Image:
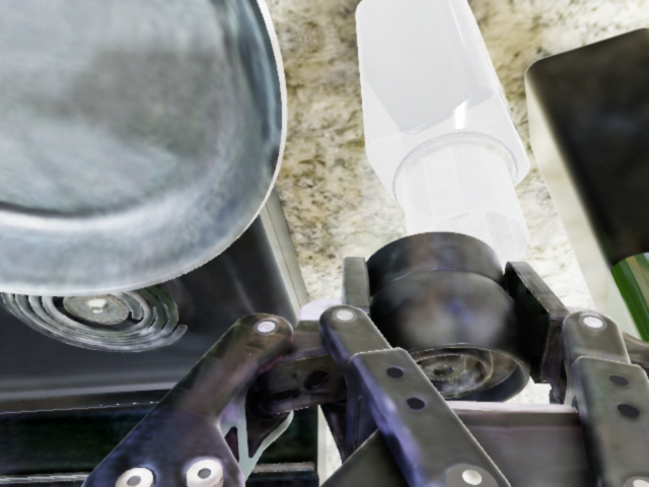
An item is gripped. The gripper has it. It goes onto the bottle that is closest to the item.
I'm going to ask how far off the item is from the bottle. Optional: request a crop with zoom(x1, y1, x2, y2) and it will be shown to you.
zoom(299, 100, 649, 450)
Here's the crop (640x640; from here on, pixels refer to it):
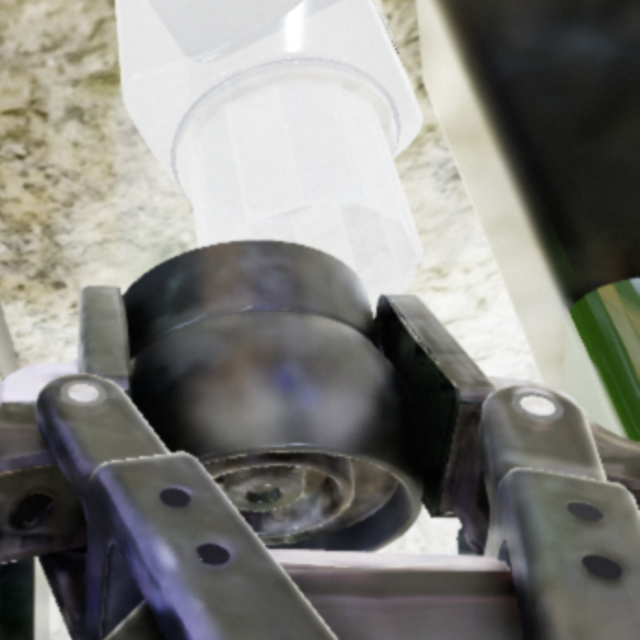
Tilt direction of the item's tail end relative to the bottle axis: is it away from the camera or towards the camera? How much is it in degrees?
1.0 degrees towards
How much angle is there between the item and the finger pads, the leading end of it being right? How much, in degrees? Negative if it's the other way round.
-1.5
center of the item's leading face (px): [237, 322]
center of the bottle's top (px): [310, 270]
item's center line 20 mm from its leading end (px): [251, 416]
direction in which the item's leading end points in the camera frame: [0.01, -0.76, 0.65]
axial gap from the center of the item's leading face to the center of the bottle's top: 11.6 mm
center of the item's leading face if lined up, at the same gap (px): [321, 319]
